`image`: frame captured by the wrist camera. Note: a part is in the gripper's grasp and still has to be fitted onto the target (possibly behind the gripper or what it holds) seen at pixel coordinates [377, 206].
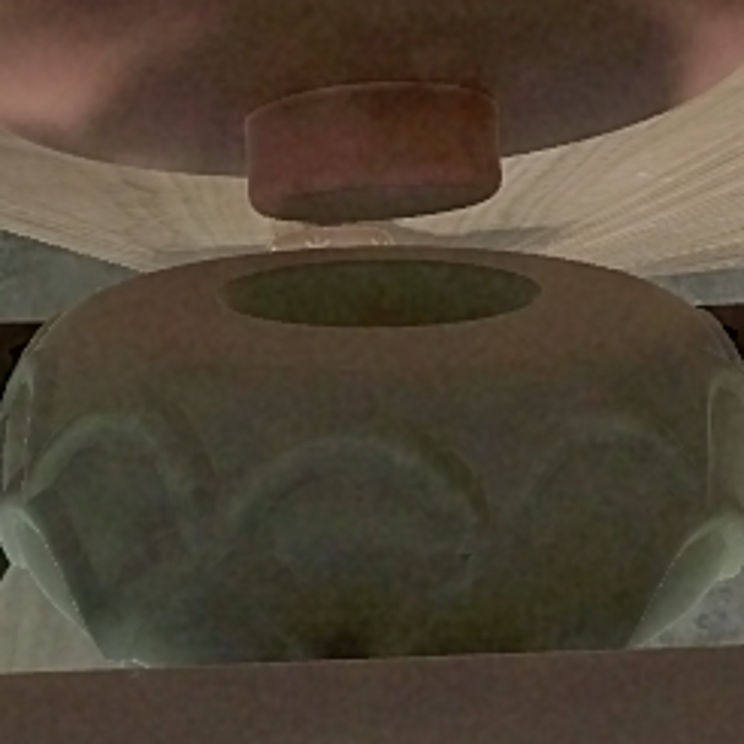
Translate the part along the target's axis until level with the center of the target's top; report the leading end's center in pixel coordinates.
(374, 211)
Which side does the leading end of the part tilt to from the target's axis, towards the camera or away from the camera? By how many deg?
Towards, 13 deg
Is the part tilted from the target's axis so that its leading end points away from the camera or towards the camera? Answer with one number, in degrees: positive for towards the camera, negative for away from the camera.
13
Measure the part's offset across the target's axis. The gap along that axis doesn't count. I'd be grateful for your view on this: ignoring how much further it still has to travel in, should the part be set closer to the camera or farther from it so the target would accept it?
closer
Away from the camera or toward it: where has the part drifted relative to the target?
Away from it
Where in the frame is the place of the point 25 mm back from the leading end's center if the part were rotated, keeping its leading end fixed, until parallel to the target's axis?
(398, 615)
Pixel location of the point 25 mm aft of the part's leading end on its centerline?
(380, 585)
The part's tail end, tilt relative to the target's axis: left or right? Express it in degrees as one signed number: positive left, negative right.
3
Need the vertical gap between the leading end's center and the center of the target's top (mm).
7.1 mm
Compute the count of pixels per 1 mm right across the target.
9.9
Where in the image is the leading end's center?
(378, 286)
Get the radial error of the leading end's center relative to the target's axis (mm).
3.6 mm
